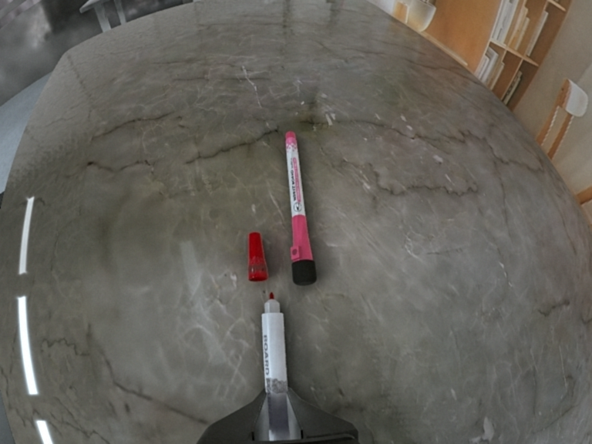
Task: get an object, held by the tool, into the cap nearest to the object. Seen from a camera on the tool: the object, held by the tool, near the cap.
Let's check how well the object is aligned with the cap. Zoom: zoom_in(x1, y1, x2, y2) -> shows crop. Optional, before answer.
zoom_in(220, 240, 320, 340)
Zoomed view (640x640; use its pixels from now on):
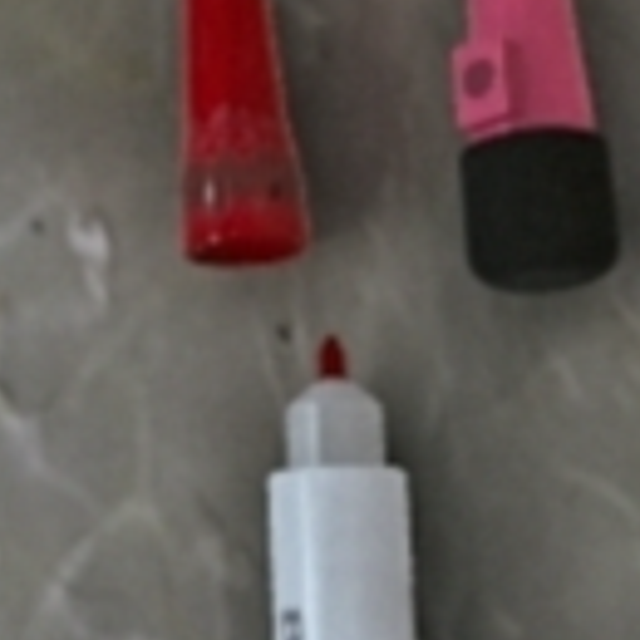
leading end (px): [330, 333]
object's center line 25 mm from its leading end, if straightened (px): [359, 569]
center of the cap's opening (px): [247, 253]
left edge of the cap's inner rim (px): [188, 258]
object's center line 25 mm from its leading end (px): [341, 570]
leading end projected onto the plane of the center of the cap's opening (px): [320, 242]

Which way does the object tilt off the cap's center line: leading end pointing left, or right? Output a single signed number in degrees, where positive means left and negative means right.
-4

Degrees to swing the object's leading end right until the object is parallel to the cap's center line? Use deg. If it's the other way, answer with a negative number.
-4
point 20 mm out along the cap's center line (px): [265, 436]

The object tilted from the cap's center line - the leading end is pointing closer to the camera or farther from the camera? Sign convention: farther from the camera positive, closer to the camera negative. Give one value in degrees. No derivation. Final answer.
1

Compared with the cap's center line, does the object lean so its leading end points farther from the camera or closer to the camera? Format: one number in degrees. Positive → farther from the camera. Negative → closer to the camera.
1
